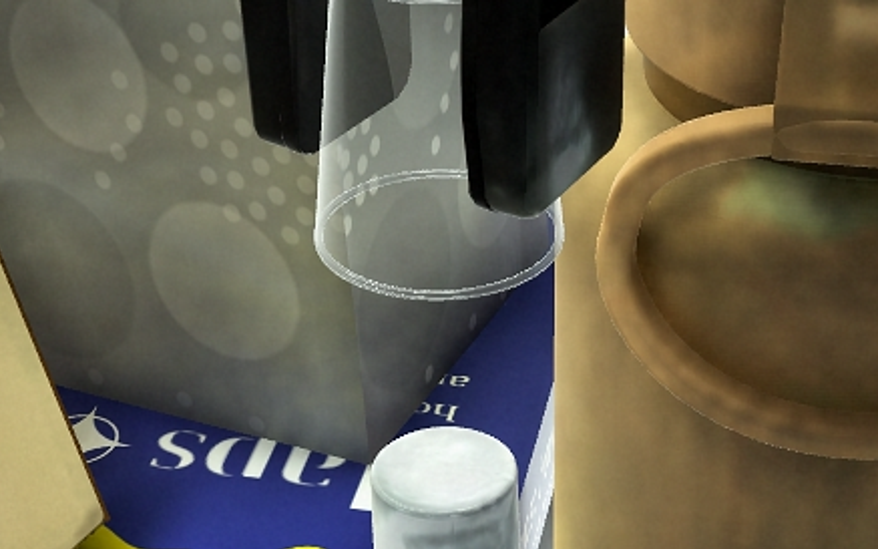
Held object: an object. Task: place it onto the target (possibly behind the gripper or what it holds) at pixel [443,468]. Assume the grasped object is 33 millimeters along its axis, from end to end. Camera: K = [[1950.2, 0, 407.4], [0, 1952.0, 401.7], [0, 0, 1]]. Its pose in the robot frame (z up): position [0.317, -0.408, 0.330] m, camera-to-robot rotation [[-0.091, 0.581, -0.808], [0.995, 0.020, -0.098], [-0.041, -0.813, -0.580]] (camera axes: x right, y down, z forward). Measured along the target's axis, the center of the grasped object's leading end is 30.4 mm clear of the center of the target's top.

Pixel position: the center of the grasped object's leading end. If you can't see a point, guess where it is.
(439, 235)
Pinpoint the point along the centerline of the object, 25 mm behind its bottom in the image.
(436, 23)
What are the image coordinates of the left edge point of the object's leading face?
(314, 237)
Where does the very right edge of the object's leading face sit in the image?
(564, 232)
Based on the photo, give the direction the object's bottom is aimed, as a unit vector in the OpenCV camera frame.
[0.02, 0.82, 0.57]
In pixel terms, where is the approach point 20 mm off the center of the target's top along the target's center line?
(438, 326)
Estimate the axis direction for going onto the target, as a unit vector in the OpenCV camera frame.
[0.04, 0.81, 0.58]
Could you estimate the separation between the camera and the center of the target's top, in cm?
23.1 cm
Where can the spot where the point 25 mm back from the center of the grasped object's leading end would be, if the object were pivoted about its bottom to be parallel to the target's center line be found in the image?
(431, 24)
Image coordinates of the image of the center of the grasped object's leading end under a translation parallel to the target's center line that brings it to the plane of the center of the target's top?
(447, 455)
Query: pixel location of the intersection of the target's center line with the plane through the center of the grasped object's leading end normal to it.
(435, 246)
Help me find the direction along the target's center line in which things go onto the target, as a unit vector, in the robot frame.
[0.00, 0.00, -1.00]
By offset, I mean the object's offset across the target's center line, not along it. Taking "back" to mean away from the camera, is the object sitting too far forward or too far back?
too far back
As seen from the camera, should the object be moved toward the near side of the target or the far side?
near
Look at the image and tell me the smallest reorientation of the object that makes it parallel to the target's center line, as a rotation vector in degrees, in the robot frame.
[1, 1, 0]
